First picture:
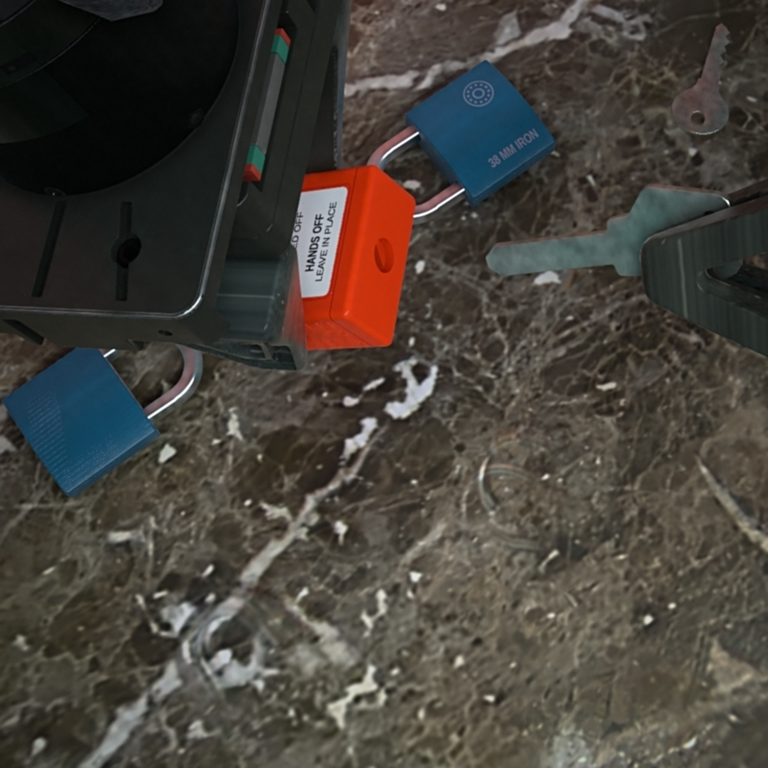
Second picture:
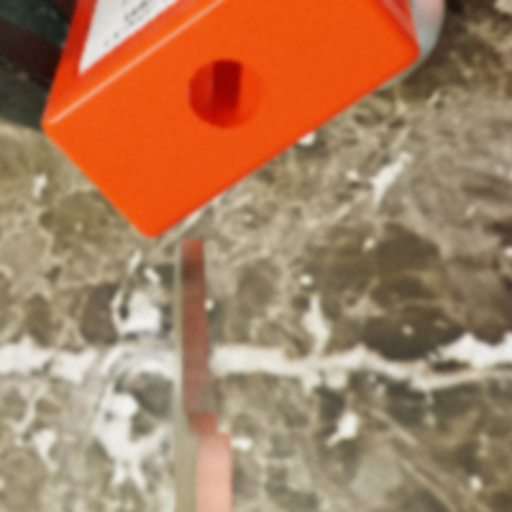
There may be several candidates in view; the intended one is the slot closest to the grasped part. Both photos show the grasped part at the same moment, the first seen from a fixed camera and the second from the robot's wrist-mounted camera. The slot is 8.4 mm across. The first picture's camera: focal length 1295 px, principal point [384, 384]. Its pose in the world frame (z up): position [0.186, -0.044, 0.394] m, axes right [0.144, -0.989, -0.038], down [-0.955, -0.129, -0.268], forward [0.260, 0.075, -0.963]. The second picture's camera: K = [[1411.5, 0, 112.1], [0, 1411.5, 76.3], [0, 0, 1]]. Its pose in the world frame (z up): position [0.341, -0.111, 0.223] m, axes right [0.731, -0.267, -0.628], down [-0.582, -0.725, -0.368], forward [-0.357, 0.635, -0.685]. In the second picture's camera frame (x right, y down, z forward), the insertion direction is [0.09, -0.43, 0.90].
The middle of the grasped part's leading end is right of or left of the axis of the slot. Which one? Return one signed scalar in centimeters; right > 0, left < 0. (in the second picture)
-0.3

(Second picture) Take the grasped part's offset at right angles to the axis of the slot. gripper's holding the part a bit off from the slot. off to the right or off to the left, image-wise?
to the left

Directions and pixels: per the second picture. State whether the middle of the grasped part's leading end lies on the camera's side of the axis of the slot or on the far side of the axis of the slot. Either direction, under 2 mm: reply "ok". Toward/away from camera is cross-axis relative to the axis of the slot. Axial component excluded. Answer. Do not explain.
far side

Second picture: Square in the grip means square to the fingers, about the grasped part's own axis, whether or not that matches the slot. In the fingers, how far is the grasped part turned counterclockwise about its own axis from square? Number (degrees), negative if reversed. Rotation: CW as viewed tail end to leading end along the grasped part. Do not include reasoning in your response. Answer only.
-3
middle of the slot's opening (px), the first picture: [384, 255]
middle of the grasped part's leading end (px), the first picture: [488, 260]
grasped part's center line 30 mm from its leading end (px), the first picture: [616, 245]
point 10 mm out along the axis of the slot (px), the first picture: [420, 251]
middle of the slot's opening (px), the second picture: [225, 94]
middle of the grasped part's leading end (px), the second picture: [187, 255]
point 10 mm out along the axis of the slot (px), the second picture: [223, 137]
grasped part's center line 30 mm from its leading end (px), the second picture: [193, 480]
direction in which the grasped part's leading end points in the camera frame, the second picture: [0.03, -0.44, 0.90]
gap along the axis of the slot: 2.9 cm
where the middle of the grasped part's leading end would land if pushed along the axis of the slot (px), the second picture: [198, 113]
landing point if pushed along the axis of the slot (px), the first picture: [381, 270]
